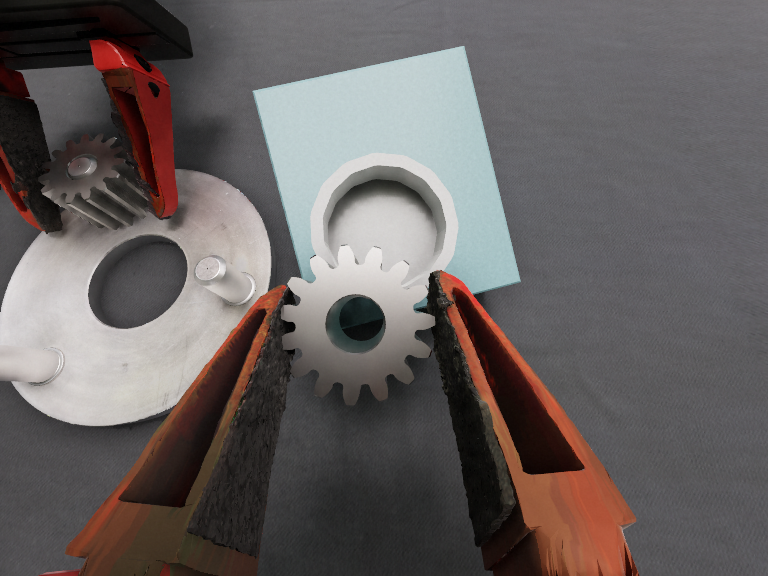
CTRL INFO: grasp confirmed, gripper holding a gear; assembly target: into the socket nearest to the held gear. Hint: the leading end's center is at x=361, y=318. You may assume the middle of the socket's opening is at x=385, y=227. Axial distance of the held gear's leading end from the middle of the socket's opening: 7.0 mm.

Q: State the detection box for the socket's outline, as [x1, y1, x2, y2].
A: [323, 165, 446, 289]

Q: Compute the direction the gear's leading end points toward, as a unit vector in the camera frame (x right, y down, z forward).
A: [-0.01, 0.04, 1.00]

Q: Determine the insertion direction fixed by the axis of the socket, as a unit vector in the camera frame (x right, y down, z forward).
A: [-0.07, -0.02, 1.00]

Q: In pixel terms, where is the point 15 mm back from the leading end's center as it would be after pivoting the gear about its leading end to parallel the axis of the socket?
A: x=361, y=324

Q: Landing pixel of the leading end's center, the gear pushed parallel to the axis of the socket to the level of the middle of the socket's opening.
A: x=361, y=316

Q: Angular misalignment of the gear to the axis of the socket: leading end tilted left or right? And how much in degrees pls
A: 3° right

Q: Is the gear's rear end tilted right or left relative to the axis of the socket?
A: left

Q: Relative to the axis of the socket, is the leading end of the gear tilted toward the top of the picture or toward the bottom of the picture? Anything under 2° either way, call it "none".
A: down

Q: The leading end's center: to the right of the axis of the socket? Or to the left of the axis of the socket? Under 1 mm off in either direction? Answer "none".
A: left

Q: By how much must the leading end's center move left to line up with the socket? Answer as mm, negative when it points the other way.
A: -8.6

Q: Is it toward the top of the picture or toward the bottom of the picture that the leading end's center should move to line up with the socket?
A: up

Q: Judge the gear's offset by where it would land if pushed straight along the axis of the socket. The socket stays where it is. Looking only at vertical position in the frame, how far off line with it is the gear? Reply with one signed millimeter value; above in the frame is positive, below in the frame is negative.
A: -32.5 mm

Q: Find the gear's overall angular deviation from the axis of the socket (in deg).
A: 5
